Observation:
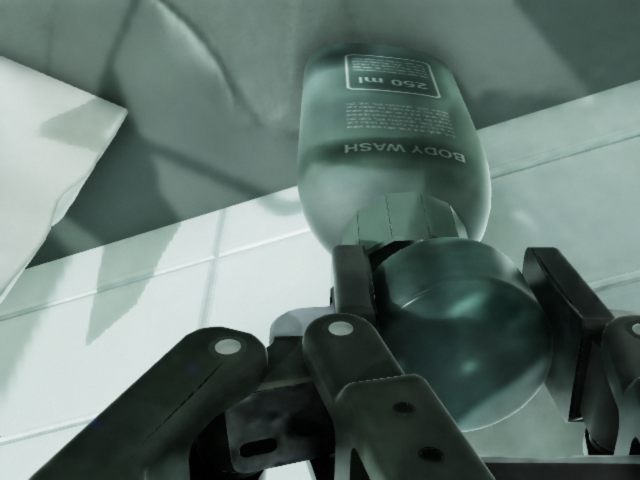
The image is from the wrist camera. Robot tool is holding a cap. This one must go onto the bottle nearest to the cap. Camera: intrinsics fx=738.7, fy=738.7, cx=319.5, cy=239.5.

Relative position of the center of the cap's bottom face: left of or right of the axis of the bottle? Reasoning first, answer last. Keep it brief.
Leading end at [442, 307], bottle at [410, 290]
Gap along the axis ≈ 11.3 mm
Pushed straight on, it lands at [435, 277]
Its miss has a component of 27.1 px right
Scale that way ≈ 4.2 px/mm
Offset = 27.1 / 4.2 = 6.5 mm
=> Right

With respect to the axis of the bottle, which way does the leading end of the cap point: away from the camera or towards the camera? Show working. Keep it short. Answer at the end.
If it were straight, the cap would be seen about 40° from end-on
It's seen about 30° from end-on
Its back end leans 40 - 30 = 10° towards the camera, so its leading end points away from the camera
=> Away

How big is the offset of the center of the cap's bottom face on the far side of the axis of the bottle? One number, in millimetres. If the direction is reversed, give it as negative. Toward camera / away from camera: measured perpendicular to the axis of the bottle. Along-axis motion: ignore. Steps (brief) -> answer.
Leading end at [442, 307], bottle at [410, 290]
Gap along the axis ≈ 11.3 mm
Pushed straight on, it lands at [435, 277]
Its miss has a component of 8.2 px towards the camera
Scale that way ≈ 3.3 px/mm
Offset = 8.2 / 3.3 = 2.5 mm
=> -2.5

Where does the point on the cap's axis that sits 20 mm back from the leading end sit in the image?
[460, 353]

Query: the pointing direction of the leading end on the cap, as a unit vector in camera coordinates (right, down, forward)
[-0.02, -0.38, 0.92]

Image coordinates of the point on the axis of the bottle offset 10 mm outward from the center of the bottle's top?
[415, 317]
